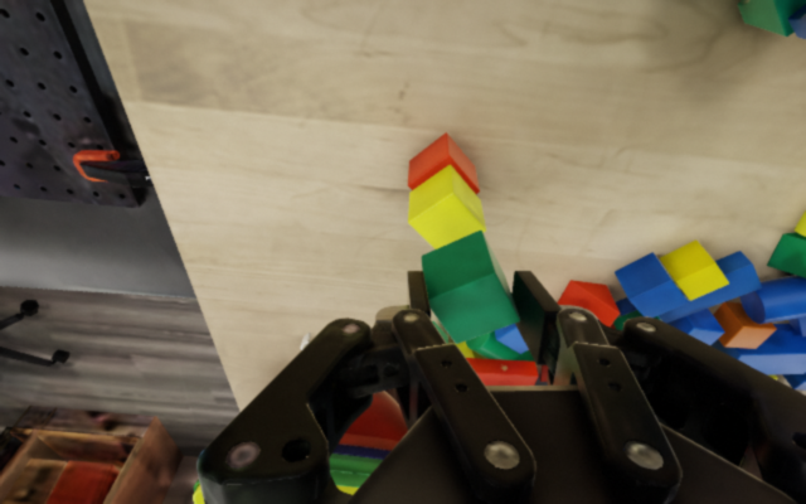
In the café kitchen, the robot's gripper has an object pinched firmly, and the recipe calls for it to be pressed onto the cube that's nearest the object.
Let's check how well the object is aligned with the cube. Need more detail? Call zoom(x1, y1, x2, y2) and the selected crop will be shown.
zoom(330, 180, 550, 400)
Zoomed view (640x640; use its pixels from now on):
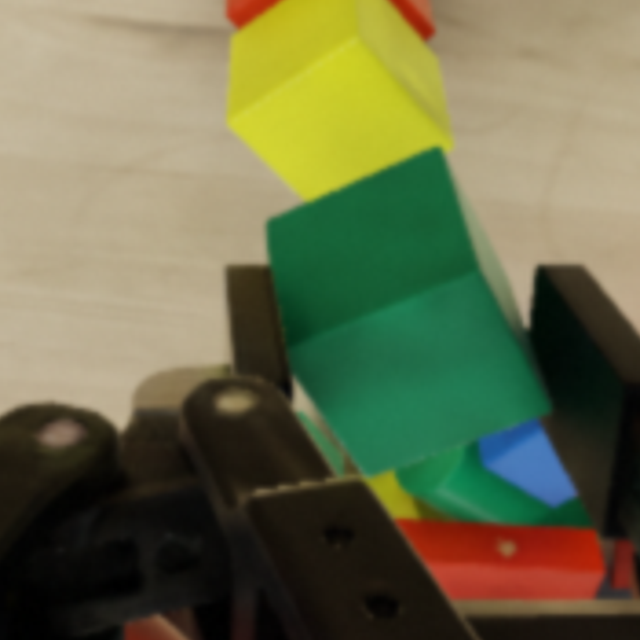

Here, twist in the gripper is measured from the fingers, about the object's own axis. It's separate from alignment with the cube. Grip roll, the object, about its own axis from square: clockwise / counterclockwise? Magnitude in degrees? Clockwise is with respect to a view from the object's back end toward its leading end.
counterclockwise, 29°

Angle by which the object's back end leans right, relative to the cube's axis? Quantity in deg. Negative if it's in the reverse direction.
4

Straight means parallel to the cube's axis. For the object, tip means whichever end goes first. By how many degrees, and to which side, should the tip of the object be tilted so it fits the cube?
4° to the right

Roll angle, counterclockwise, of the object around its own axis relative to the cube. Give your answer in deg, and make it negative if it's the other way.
-12

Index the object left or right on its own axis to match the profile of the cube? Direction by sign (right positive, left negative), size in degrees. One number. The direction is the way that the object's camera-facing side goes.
-12

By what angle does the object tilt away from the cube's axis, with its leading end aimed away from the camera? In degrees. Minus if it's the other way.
3

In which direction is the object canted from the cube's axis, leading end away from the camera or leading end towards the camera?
away

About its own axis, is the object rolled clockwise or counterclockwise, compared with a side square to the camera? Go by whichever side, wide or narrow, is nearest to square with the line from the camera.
counterclockwise
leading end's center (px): (388, 248)
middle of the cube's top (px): (340, 137)
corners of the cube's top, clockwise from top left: (223, 123), (357, 35), (457, 150), (326, 226)
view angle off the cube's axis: 37°
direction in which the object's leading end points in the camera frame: [-0.02, -0.60, 0.80]
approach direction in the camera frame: [0.05, -0.65, 0.76]
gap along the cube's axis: 30 mm
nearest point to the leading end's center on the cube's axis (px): (348, 251)
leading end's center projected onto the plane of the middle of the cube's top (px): (376, 134)
